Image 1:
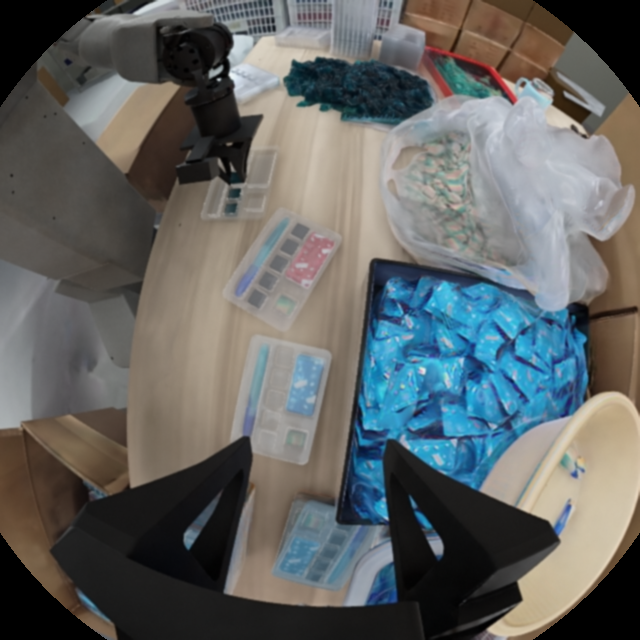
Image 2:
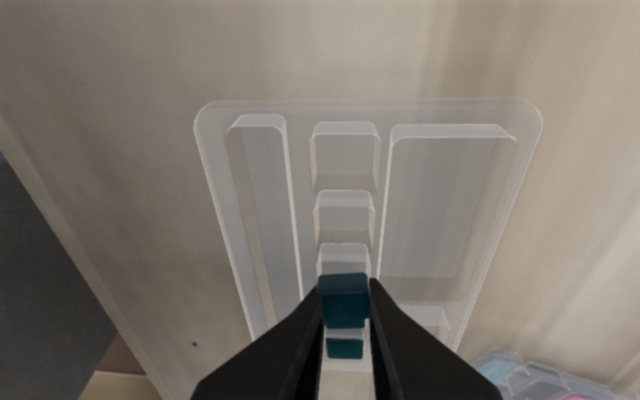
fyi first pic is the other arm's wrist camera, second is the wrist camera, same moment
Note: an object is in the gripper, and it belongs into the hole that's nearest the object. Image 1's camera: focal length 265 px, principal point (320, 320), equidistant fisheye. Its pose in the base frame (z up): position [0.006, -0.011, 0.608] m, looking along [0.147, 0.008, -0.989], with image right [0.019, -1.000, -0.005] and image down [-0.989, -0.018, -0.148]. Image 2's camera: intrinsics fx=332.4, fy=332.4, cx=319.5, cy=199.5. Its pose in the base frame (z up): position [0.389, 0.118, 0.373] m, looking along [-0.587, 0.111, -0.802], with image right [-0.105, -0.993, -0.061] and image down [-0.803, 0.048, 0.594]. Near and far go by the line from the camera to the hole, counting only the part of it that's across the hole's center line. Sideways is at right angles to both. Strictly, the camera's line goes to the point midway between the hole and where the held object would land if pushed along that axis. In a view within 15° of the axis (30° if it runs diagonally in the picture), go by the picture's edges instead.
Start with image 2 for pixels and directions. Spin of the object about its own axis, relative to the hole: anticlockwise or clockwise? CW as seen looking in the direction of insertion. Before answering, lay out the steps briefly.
Across its leading end, its midline runs from (320, 287) to (368, 285)
Matched to the hole, that would run from (320, 285) to (368, 287)
So it's rolled about 7° anticlockwise
Answer: anticlockwise

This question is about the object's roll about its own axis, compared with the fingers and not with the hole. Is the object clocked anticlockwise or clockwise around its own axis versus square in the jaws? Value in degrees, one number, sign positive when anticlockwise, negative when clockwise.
+5

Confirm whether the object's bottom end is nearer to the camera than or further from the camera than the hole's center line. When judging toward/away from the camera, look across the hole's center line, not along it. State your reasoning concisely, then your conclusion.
Image 2: leading end at (344, 286), hole at (343, 281)
Image 1: leading end at (237, 179), hole at (238, 178)
Let g be the gap along the axis, d the offset away from image 2's camera, and s the offset to the right in image 2
s ≈ 0.5 mm
In image 2 it looks 2.2 mm out along the axis: 0.77 g + 0.64 d = 2.2
In image 1 it looks -0.6 mm out along the axis: 0.68 g - 0.63 d - 0.37 s = -0.6
Solving: g = 1.2 mm, d = 2.0 mm
Answer: further

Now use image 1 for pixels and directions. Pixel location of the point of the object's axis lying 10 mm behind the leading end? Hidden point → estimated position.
(236, 175)

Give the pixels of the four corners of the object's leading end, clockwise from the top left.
(232, 175), (244, 173), (243, 183), (231, 184)

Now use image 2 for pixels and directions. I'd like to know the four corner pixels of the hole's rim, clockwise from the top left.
(315, 261), (372, 262), (368, 299), (317, 297)

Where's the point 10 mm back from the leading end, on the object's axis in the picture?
(344, 307)

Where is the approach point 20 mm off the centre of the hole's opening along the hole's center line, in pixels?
(343, 323)

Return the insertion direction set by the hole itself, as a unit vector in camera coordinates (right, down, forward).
[0.06, -0.59, 0.80]

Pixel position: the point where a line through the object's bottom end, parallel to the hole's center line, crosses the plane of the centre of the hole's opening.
(344, 284)

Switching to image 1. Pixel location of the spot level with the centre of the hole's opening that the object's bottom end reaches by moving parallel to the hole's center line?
(238, 179)

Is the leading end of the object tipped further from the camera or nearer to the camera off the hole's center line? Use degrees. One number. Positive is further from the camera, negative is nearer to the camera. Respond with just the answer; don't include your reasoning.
+2

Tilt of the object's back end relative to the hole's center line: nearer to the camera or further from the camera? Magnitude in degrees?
nearer, 2 degrees
